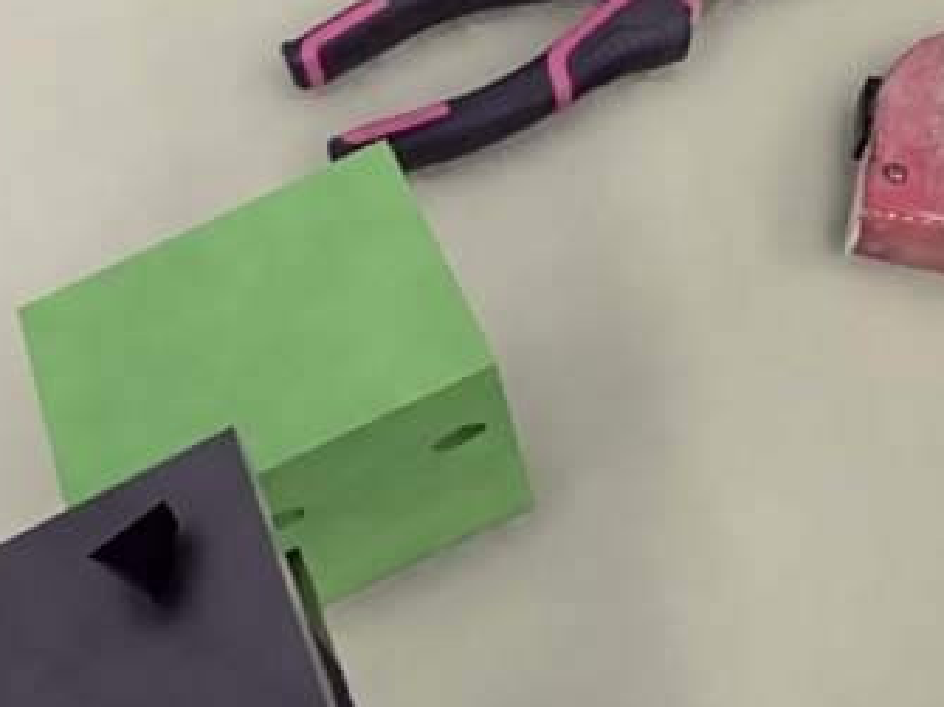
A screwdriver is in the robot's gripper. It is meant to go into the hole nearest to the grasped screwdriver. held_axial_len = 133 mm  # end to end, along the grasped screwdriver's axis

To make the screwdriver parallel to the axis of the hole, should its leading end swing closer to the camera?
Yes
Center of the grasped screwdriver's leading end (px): (288, 551)
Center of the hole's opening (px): (279, 521)
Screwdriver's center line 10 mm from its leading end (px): (308, 606)
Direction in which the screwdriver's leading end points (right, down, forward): [-0.34, -0.53, 0.78]
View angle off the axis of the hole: 73°
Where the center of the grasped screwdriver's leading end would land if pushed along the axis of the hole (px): (278, 522)
